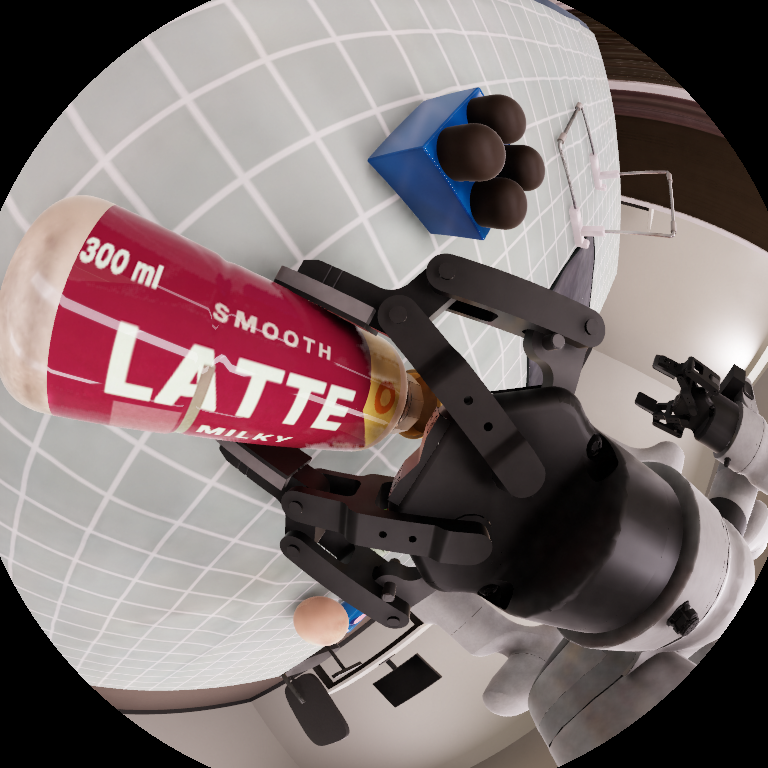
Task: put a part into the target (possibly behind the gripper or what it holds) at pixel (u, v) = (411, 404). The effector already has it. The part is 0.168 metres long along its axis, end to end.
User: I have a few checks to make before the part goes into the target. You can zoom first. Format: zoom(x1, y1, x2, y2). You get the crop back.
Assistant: zoom(150, 240, 520, 610)
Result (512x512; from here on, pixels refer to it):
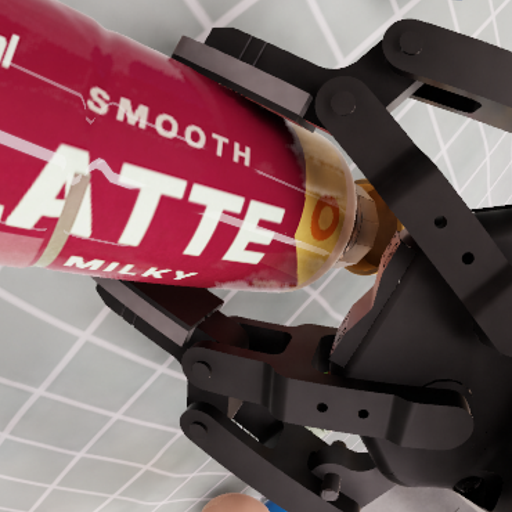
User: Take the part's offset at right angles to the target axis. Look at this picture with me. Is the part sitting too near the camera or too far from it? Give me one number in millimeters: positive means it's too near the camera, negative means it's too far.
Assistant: -3.0 mm
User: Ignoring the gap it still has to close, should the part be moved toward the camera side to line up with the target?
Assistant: Yes
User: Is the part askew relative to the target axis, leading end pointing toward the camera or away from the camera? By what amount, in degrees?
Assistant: Away, 11°
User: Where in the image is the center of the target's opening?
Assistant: (361, 227)
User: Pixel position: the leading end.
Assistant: (340, 225)
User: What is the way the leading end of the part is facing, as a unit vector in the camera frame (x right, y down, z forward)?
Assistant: [0.56, 0.20, 0.80]
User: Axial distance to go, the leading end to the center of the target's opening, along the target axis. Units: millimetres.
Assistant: 10.0 mm
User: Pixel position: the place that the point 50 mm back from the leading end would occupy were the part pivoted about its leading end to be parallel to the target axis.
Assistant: (234, 223)
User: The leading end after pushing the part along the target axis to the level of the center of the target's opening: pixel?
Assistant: (356, 225)
